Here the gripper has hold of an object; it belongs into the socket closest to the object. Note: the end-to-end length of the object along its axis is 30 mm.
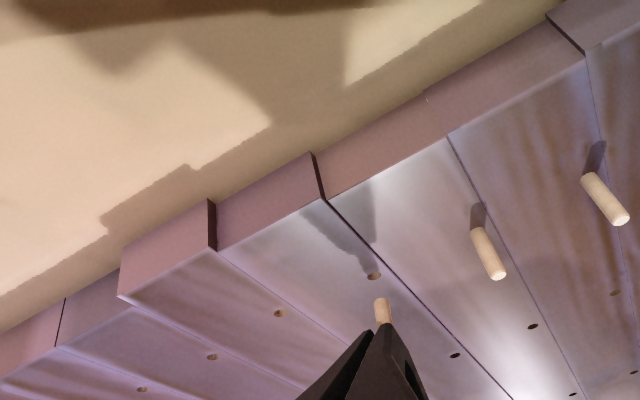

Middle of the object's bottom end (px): (381, 301)
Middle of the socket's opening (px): (374, 276)
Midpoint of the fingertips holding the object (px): (385, 340)
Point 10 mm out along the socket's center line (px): (380, 298)
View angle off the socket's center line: 57 degrees
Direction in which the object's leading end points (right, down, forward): [-0.03, -0.62, 0.79]
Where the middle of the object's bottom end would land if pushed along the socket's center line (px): (374, 281)
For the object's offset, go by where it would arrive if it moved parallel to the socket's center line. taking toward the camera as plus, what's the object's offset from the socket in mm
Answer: -3.6 mm
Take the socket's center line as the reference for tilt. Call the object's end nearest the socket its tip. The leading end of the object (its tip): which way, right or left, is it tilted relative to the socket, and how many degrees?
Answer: Right, 6°
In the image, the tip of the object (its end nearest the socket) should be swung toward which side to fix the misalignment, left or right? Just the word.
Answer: left
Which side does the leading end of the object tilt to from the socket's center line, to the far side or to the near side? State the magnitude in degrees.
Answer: 10 degrees to the far side
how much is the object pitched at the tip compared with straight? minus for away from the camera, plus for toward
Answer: -10°
